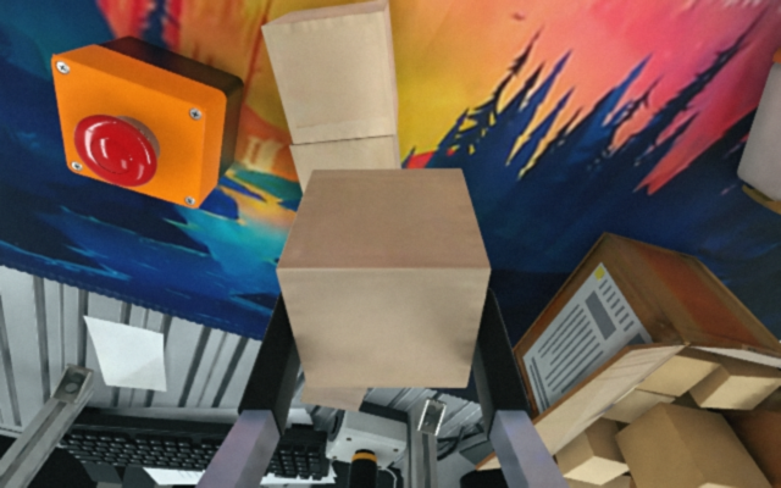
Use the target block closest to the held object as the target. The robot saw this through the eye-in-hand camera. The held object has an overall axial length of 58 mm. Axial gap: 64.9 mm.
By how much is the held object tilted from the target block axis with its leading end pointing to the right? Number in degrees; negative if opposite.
-1.2
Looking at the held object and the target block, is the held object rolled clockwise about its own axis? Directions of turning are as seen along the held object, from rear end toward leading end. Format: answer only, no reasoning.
Yes
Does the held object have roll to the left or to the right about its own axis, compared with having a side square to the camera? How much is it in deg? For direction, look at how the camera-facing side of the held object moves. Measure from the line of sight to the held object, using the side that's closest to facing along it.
Left, 2.2°
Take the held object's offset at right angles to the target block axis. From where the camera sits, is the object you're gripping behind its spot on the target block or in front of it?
In front
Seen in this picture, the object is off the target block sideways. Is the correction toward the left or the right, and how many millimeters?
Toward the left, 22.4 mm
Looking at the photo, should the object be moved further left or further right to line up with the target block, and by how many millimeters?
Further left, 22.4 mm
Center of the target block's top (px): (349, 187)
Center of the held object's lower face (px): (387, 228)
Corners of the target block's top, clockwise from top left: (288, 145), (392, 135), (402, 224), (313, 231)
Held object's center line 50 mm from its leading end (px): (385, 317)
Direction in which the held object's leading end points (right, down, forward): [0.01, -0.62, 0.78]
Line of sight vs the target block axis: 29.6°
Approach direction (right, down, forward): [0.03, -0.60, 0.80]
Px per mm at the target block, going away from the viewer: 1.5
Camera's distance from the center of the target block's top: 23.1 cm
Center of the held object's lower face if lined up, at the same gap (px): (333, 255)
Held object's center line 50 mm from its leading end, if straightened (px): (383, 314)
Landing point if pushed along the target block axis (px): (391, 164)
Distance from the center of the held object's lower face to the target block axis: 29.6 mm
